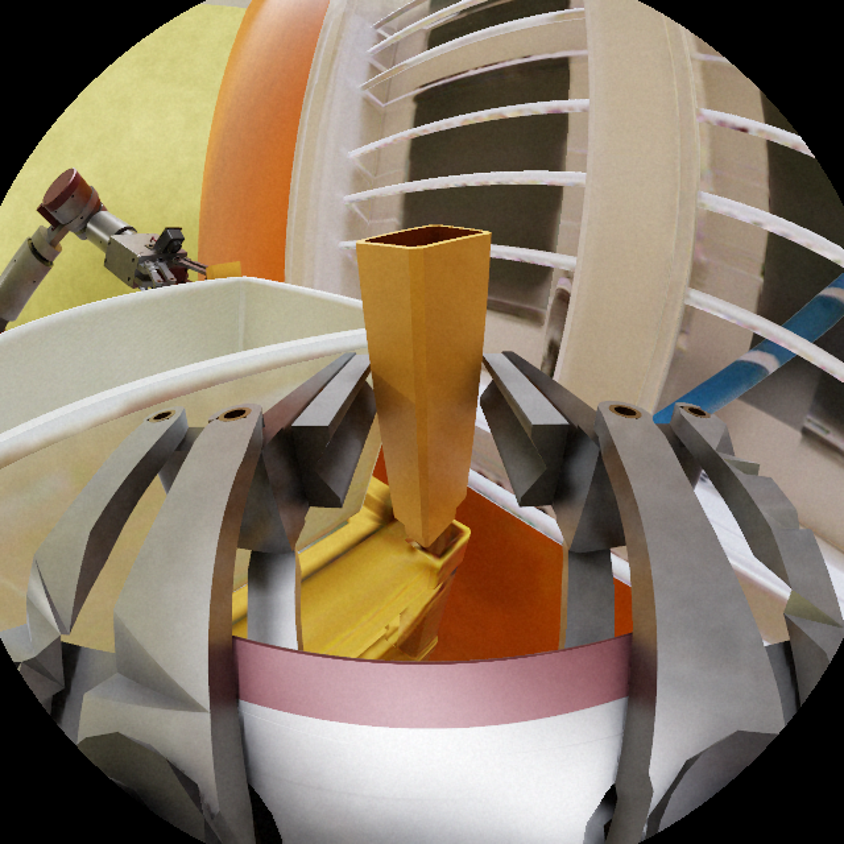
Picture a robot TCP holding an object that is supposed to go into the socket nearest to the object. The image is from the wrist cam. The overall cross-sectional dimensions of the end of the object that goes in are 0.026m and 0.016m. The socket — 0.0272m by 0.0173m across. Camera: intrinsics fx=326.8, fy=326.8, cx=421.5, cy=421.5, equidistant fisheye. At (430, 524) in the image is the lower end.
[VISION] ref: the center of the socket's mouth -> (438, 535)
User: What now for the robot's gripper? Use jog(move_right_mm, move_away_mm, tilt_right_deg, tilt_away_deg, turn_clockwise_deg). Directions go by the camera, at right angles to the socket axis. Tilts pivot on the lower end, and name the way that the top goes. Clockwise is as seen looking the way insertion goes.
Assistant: jog(5.4, 8.2, 4, 17, -1)
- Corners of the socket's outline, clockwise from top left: (412, 540), (440, 517), (463, 530), (436, 555)
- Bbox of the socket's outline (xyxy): [412, 517, 463, 555]
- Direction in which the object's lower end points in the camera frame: [0.02, 0.74, 0.67]
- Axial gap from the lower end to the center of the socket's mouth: 0.0163 m
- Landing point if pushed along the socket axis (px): (427, 543)
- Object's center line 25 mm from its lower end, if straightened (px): (436, 488)
